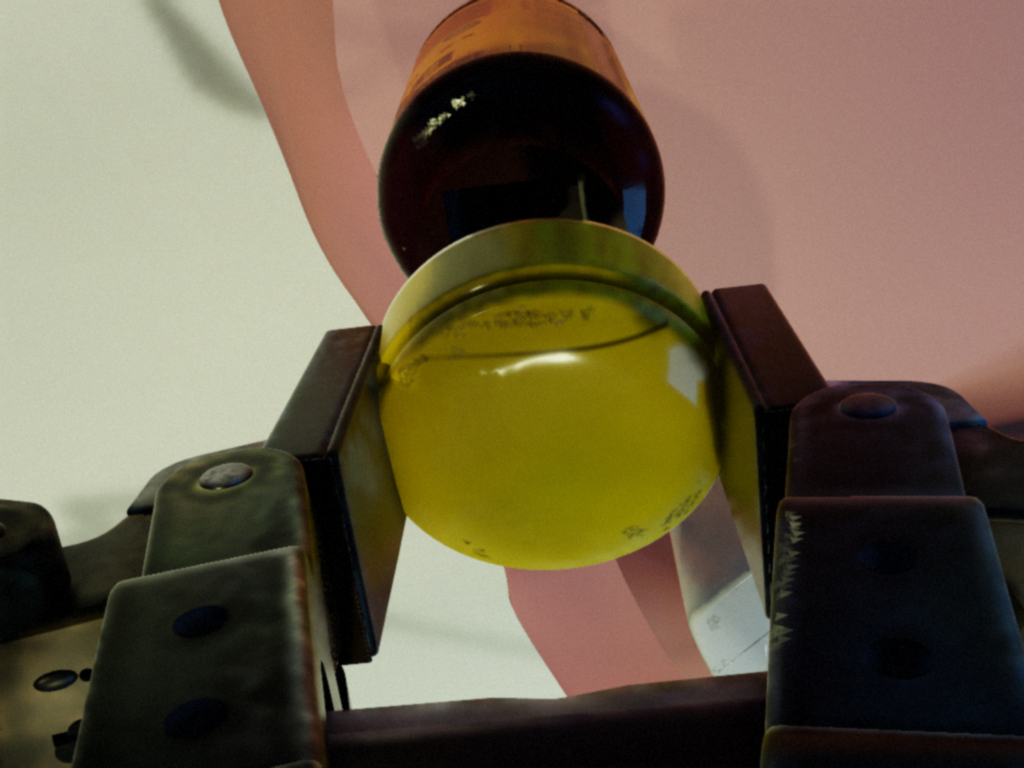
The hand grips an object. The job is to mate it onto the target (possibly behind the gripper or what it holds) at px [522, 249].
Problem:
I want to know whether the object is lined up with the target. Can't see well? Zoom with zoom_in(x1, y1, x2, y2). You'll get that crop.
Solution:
zoom_in(280, 80, 880, 680)
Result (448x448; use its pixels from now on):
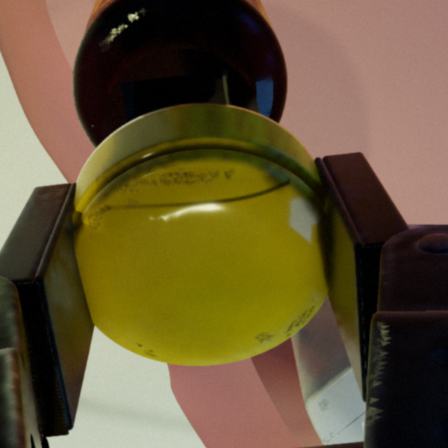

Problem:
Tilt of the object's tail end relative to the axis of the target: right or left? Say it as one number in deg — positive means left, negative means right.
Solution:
-1

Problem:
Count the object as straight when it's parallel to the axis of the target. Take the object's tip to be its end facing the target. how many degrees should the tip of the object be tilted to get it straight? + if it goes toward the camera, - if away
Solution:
-11°

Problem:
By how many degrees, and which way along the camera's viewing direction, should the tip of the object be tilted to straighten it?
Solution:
11° away from the camera

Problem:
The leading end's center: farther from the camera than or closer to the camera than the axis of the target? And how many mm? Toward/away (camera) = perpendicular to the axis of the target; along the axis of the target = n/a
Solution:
0 mm

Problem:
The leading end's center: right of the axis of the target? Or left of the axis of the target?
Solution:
right
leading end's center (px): [198, 215]
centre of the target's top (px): [181, 126]
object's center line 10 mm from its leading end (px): [202, 254]
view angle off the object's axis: 36 degrees
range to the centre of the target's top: 17.8 cm
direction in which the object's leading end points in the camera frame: [-0.04, -0.59, 0.80]
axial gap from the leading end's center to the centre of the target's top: 41 mm
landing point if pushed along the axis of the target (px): [192, 128]
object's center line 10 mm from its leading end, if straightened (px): [200, 243]
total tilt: 11 degrees
